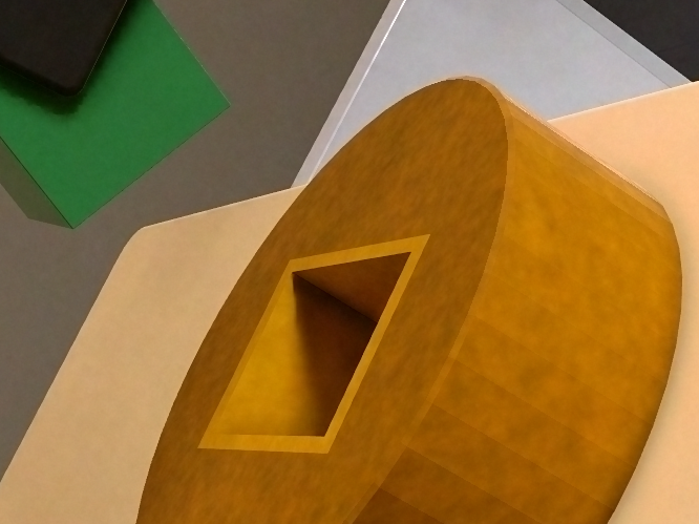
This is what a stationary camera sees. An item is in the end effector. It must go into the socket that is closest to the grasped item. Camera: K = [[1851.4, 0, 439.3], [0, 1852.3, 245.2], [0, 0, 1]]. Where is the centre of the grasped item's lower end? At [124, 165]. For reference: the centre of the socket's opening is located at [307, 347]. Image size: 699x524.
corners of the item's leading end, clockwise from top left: [28, 219], [167, 110], [231, 105], [73, 229]
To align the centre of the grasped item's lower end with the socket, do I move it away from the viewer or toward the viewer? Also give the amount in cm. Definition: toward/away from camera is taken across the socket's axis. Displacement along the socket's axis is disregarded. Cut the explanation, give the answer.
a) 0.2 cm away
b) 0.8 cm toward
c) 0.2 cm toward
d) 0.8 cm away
b
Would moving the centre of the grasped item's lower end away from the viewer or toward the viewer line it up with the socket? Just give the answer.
toward
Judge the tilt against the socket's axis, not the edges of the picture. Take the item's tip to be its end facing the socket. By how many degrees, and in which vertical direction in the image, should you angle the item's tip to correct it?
21° up
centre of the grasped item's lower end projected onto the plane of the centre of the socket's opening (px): [322, 284]
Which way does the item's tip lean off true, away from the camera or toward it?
Toward
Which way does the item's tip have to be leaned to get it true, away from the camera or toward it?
Away
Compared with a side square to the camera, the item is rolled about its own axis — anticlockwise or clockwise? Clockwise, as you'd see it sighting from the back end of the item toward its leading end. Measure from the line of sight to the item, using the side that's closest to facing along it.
anticlockwise
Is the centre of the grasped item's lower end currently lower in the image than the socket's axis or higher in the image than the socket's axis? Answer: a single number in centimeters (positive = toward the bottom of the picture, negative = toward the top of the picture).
-0.9
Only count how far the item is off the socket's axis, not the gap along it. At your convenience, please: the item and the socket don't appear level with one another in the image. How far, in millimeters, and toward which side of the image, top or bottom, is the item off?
Toward the top, 9 mm
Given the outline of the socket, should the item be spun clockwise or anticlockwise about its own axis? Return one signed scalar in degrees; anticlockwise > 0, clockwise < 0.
11
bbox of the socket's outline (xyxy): [212, 251, 411, 436]
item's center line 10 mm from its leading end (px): [79, 107]
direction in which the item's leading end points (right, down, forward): [0.57, 0.78, 0.26]
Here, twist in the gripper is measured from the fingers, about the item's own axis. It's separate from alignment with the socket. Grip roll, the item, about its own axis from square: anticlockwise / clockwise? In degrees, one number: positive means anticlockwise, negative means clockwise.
-1
